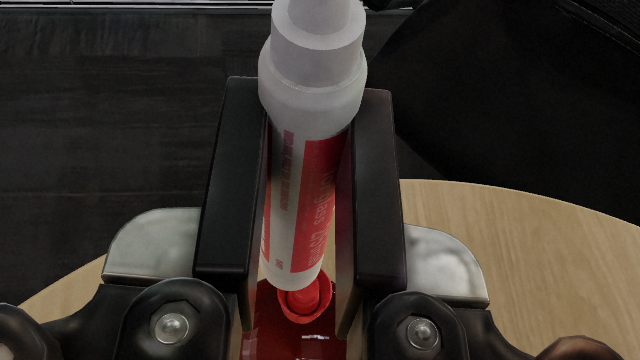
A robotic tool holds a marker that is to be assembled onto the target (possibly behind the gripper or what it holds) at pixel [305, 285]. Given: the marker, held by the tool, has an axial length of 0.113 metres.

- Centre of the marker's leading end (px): [290, 262]
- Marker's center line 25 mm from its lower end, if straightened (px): [293, 234]
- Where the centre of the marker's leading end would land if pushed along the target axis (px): [289, 276]
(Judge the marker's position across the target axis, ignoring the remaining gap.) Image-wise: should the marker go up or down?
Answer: Down
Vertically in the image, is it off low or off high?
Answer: High
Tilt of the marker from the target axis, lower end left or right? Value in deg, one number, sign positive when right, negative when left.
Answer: -1
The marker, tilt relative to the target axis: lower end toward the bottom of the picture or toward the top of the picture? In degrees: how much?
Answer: 3 degrees down
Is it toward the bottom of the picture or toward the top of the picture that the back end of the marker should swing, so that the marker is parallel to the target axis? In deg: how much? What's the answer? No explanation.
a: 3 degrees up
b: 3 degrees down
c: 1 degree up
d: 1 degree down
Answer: b
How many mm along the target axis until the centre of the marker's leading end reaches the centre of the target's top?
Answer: Can't tell exactly when looking along the axis: about 13 to 31 mm. A look from the side would settle it.
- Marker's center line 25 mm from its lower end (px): [294, 230]
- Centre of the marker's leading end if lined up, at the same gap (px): [308, 273]
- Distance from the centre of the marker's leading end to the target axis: 6.2 mm
